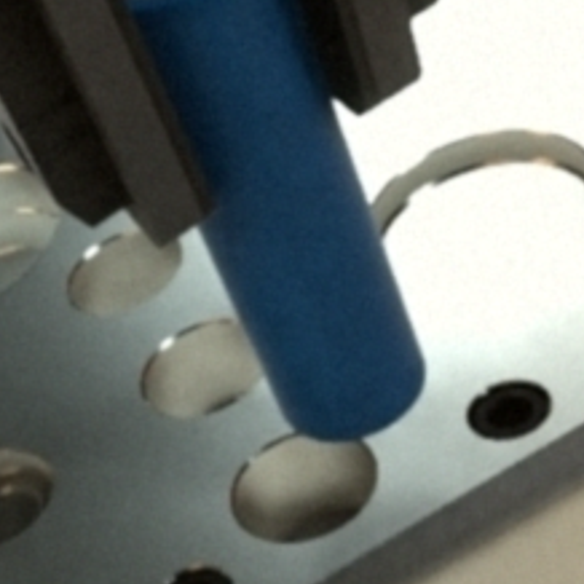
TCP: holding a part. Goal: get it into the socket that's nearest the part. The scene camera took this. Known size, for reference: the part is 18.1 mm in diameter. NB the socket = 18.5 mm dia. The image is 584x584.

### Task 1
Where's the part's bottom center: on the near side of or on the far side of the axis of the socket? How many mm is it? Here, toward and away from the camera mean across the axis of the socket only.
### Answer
0.7 mm to the far side
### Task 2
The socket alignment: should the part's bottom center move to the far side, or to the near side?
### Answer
near side
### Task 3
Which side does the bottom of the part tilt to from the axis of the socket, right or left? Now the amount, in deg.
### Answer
1 degree right
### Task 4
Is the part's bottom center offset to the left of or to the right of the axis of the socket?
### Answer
right
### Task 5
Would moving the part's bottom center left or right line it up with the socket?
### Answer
left
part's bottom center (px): (353, 390)
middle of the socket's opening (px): (302, 485)
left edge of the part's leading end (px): (283, 419)
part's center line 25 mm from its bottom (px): (293, 241)
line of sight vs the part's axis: 47 degrees
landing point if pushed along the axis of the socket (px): (376, 451)
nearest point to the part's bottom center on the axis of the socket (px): (276, 425)
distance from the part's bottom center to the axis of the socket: 10.2 mm
